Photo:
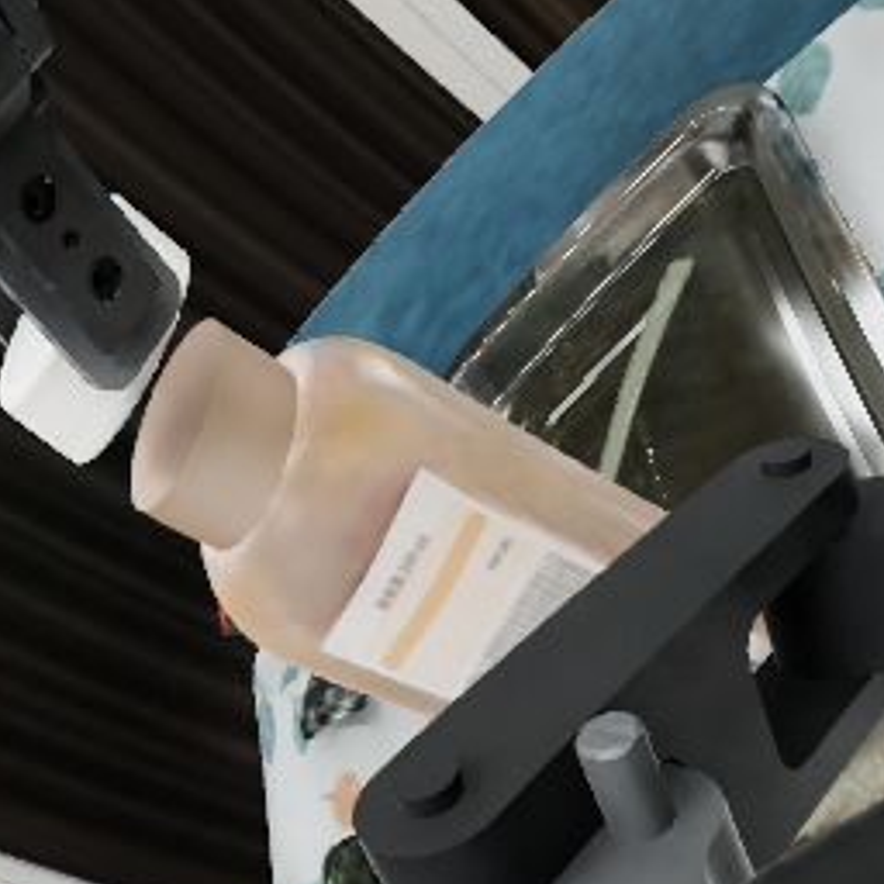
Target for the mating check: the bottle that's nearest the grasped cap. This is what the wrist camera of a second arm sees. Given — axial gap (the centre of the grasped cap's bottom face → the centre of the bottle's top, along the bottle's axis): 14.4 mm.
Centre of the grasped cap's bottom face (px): [127, 355]
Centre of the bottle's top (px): [173, 412]
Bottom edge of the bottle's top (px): [136, 509]
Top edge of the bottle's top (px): [214, 318]
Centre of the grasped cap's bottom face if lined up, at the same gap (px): [112, 374]
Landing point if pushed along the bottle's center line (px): [189, 394]
